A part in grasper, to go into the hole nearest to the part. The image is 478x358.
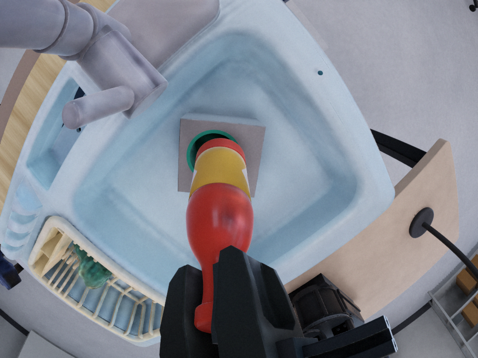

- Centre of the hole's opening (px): [213, 156]
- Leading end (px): [220, 158]
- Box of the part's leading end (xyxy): [196, 137, 244, 178]
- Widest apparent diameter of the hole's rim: 48 px
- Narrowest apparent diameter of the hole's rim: 45 px
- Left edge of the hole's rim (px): [189, 156]
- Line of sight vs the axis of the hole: 18°
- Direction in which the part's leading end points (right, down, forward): [-0.06, -0.60, 0.80]
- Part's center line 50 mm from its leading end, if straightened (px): [221, 192]
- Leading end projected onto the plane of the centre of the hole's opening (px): [220, 156]
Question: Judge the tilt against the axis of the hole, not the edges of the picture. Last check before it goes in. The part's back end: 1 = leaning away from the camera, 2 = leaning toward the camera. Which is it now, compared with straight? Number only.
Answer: 1
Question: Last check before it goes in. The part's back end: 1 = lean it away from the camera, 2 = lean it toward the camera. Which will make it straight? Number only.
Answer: 2
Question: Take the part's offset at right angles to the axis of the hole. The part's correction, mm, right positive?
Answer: -4.7 mm
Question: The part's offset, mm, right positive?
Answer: 4.7 mm
